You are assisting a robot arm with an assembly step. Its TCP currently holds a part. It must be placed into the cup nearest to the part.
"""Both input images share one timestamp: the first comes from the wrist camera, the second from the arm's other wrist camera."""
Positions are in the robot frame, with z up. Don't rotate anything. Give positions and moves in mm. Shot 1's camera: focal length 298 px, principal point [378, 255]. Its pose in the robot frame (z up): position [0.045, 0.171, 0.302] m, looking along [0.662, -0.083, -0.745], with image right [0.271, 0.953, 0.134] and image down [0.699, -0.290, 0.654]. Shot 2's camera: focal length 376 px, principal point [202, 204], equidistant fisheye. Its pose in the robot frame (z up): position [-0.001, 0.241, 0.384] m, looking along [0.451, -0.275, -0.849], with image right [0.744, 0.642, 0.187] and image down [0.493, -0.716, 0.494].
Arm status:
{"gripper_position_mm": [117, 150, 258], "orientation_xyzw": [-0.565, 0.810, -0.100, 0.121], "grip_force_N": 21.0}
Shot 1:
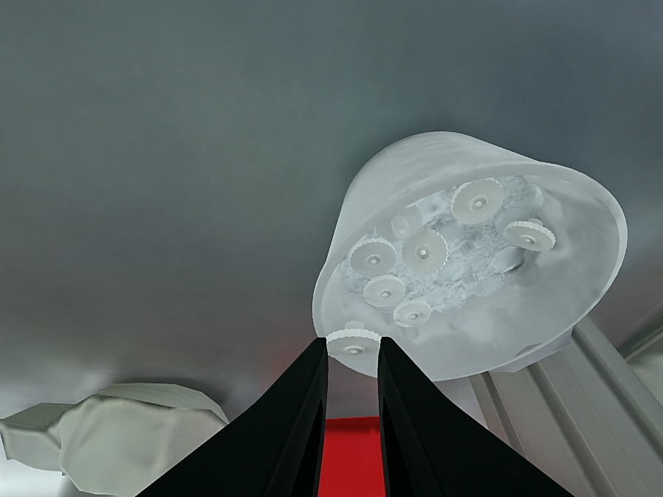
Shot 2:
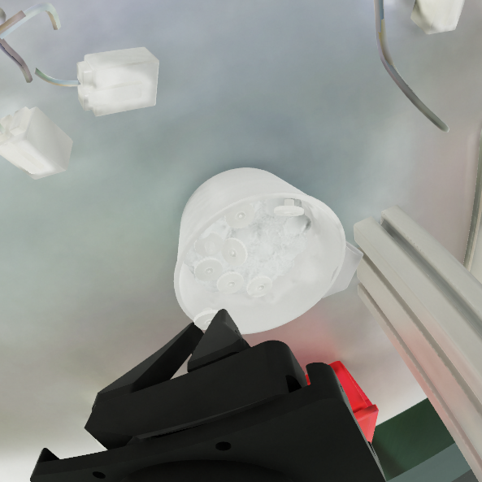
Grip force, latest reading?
21.0 N
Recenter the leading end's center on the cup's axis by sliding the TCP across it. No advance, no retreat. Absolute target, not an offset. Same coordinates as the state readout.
[130, 183, 258]
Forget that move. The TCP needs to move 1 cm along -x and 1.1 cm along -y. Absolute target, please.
[107, 139, 258]
